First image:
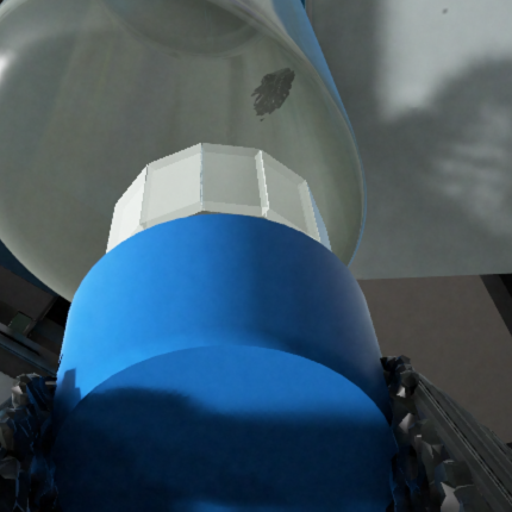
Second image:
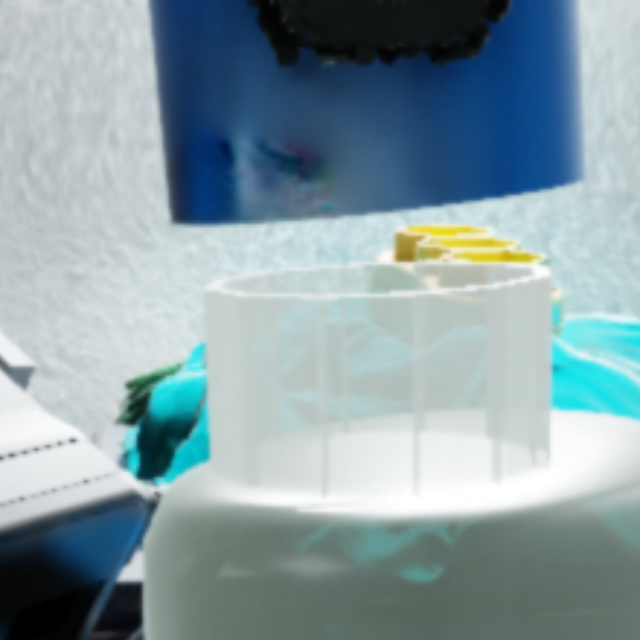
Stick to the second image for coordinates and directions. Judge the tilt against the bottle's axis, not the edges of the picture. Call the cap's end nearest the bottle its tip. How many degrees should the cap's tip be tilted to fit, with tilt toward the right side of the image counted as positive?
-3°
